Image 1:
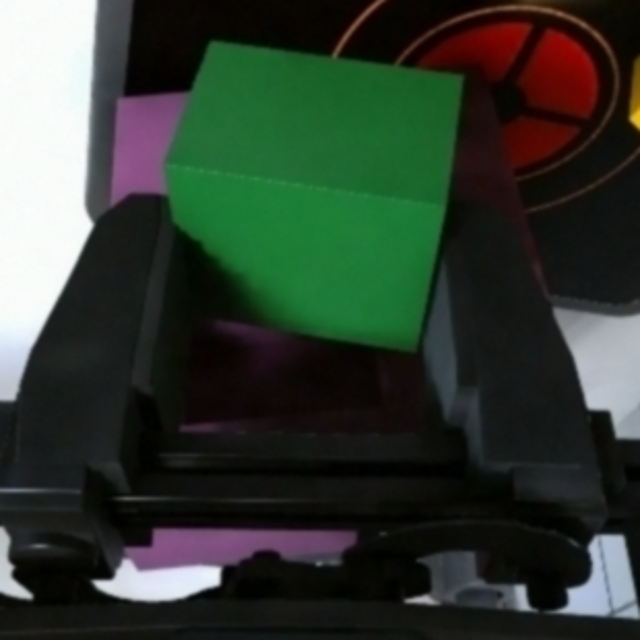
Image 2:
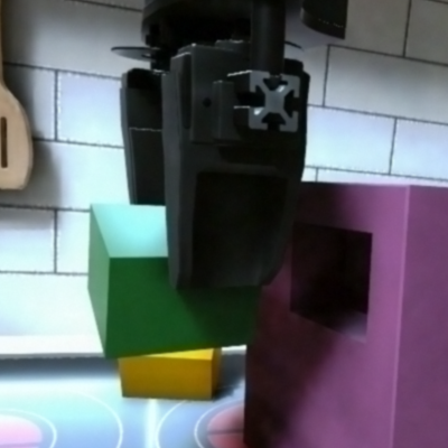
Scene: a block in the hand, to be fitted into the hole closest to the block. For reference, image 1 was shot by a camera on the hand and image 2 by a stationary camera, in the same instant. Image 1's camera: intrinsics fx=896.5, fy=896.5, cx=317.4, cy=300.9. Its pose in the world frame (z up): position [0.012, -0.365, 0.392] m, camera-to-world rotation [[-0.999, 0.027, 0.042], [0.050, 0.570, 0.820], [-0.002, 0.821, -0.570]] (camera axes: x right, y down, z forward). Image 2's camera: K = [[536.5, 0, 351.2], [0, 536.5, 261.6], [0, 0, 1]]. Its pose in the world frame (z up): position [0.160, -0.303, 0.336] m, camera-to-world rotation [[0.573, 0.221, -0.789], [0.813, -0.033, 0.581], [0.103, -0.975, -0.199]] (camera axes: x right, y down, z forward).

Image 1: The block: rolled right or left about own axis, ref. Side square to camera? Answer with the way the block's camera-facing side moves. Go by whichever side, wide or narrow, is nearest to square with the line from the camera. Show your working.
Across its leading end, its midline runs from [209, 255] to [425, 289]
Square to the camera, that would run from [205, 269] to [425, 275]
So it's rolled about 9° left
Answer: Left
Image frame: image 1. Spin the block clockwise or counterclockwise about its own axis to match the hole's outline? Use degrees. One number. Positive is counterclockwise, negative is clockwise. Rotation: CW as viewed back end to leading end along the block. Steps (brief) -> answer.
Across its leading end, its midline runs from [209, 255] to [425, 289]
Matched to the hole, that would run from [205, 278] to [424, 266]
So it's rolled about 15° clockwise
Answer: 15
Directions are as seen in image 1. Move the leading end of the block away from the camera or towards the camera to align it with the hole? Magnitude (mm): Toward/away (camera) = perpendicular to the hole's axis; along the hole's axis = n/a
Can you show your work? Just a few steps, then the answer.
Image 1: leading end at [315, 272], hole at [273, 347]
Image 2: leading end at [236, 271], hole at [326, 276]
Let g be the gap along the axis, d the offset away from image 1's camera, and s the offset to the right in image 1
s ≈ 9.5 mm
In image 1 it looks 11.6 mm out along the axis: 0.53 g + 0.84 d - 0.04 s = 11.6
In image 2 it looks 25.9 mm out along the axis: 0.84 g + 0.08 d + 0.53 s = 25.9
Solving: g = 25.0 mm, d = -1.5 mm
Answer: 1.5 mm away
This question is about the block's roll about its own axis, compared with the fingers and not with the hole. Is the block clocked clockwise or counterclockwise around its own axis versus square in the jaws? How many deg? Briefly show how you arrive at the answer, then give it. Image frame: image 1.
Across its leading end, its midline runs from [209, 255] to [425, 289]
Square in the fingers, that would run from [205, 270] to [425, 274]
So it's rolled about 10° clockwise
Answer: 10° clockwise
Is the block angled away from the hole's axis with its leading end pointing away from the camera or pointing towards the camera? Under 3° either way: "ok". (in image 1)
ok
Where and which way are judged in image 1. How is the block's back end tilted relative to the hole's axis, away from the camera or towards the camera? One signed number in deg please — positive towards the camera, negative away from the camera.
1
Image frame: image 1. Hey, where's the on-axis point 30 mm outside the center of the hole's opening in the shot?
[257, 254]
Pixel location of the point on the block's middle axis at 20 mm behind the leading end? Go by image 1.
[317, 196]
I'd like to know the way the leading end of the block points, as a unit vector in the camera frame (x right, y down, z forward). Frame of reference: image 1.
[-0.02, 0.57, 0.82]
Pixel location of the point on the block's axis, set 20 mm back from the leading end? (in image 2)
[164, 273]
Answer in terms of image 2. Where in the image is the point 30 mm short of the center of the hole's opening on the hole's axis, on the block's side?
[232, 282]
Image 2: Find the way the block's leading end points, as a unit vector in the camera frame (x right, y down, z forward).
[0.85, -0.01, 0.53]
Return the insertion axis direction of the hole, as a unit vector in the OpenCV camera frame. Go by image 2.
[0.81, -0.03, 0.58]
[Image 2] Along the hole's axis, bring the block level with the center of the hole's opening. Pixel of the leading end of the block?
[309, 268]
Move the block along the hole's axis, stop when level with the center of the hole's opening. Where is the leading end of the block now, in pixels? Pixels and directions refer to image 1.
[322, 347]
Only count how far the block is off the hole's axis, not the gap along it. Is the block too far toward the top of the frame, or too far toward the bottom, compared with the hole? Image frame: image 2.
Too far toward the top
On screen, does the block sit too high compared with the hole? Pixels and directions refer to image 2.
Yes
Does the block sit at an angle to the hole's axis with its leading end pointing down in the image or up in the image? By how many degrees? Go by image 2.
1° down
